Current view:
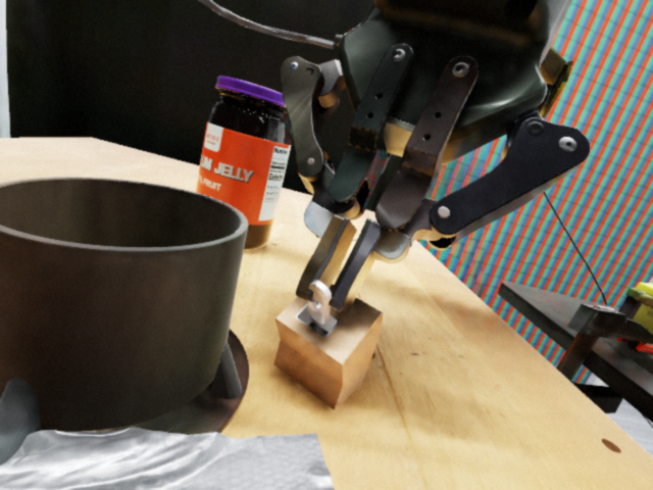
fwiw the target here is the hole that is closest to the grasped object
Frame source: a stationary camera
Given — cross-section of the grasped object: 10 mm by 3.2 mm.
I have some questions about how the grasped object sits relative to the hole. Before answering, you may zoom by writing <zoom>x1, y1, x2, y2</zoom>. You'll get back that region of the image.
<zoom>260, 260, 370, 370</zoom>
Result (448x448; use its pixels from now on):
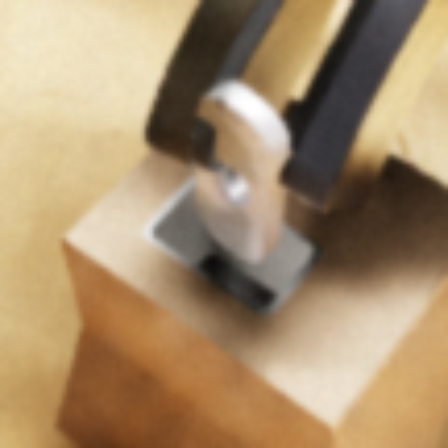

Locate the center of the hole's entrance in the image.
(231, 241)

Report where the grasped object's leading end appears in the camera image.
(235, 239)

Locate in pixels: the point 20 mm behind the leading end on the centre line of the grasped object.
(244, 127)

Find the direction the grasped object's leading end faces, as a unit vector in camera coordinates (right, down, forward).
[-0.06, 0.69, 0.72]

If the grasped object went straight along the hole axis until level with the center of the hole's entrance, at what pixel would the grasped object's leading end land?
(235, 242)

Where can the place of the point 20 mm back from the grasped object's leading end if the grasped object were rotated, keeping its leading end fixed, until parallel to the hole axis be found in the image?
(223, 119)

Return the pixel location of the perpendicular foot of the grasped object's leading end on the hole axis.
(231, 238)

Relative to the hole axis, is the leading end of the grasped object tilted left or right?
Left

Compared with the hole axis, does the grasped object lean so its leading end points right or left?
Left

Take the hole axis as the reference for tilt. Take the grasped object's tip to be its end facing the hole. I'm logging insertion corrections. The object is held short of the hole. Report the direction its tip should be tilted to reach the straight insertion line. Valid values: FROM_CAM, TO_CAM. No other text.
TO_CAM

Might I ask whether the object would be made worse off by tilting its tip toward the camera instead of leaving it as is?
No
